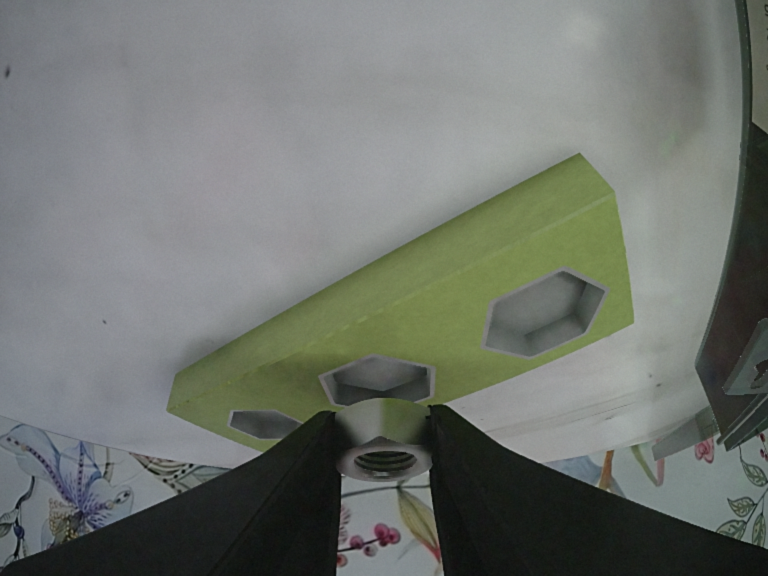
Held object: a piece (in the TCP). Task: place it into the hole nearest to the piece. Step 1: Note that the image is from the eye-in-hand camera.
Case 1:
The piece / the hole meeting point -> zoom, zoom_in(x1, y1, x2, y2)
zoom_in(280, 290, 480, 490)
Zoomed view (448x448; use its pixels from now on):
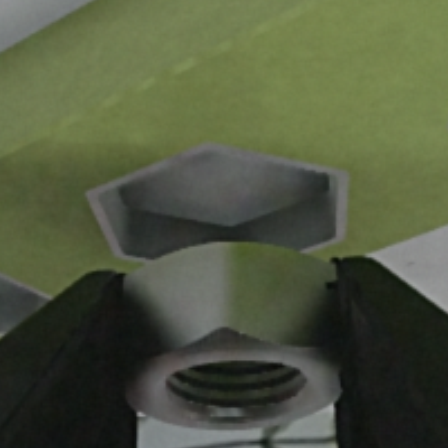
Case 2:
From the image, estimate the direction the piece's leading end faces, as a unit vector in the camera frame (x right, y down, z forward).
[-0.04, -0.65, 0.76]
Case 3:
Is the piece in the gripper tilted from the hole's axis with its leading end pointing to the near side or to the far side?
Far side
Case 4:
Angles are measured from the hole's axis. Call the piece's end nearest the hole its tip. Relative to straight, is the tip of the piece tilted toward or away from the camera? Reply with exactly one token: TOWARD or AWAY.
AWAY
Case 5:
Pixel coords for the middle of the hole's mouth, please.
[223, 219]
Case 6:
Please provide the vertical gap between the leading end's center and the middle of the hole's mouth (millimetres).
11.4
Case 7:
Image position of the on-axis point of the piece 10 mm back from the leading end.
[234, 377]
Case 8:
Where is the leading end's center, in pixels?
[230, 295]
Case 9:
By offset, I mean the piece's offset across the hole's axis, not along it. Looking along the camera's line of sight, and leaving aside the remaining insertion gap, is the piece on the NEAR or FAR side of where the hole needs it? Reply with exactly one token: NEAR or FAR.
NEAR
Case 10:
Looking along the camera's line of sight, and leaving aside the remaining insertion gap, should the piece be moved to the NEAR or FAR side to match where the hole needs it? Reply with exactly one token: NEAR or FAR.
FAR
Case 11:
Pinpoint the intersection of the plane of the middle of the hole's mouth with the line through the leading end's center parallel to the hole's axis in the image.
[225, 207]
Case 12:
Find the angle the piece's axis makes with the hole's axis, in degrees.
7
